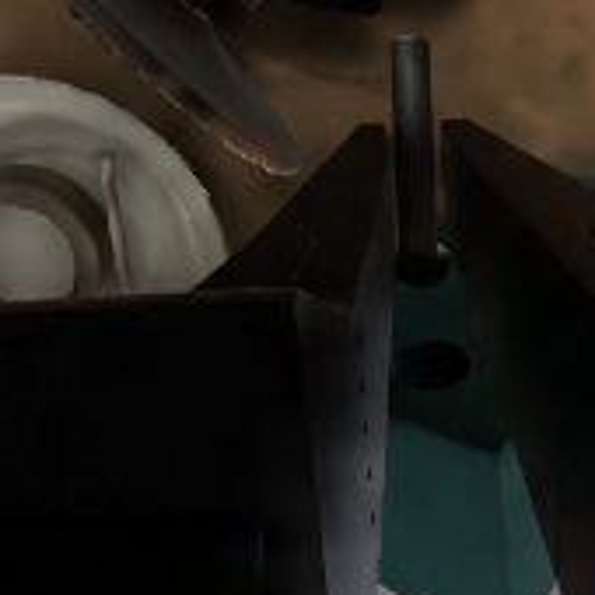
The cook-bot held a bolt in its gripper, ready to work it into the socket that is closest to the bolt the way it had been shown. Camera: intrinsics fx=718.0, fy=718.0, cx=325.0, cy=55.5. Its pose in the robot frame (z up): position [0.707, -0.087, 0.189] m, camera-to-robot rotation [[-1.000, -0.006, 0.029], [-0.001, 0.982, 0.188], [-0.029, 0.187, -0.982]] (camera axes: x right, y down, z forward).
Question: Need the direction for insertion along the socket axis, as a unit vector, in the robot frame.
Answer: [-0.13, 0.99, 0.00]
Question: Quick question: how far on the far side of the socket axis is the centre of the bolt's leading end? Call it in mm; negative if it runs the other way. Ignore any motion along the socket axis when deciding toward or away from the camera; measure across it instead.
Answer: 0.4
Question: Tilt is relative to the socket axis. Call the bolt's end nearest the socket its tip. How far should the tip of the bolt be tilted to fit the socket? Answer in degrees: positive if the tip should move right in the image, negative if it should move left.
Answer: +4°
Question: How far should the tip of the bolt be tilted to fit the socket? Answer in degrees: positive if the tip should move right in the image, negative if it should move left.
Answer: +4°
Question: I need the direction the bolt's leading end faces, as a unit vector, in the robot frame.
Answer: [-0.06, 1.00, -0.02]
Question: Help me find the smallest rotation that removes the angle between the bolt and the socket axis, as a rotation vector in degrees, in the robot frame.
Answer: [1, 0, 4]
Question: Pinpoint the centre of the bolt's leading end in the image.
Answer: (419, 279)
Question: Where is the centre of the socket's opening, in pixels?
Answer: (430, 364)
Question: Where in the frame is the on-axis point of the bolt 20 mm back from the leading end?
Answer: (415, 159)
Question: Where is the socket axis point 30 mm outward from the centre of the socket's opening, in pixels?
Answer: (410, 189)
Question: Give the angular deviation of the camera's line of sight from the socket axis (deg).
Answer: 56°
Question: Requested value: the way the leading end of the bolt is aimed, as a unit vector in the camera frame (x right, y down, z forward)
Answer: [0.06, 0.98, 0.20]
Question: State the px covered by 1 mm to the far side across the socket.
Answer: 3.8
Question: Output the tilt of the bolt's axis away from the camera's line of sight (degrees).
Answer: 61°
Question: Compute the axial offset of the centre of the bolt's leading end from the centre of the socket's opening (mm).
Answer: 14.7 mm
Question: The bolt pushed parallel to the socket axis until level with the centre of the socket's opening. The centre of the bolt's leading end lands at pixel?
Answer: (429, 362)
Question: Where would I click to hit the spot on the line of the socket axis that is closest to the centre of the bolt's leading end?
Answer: (420, 280)
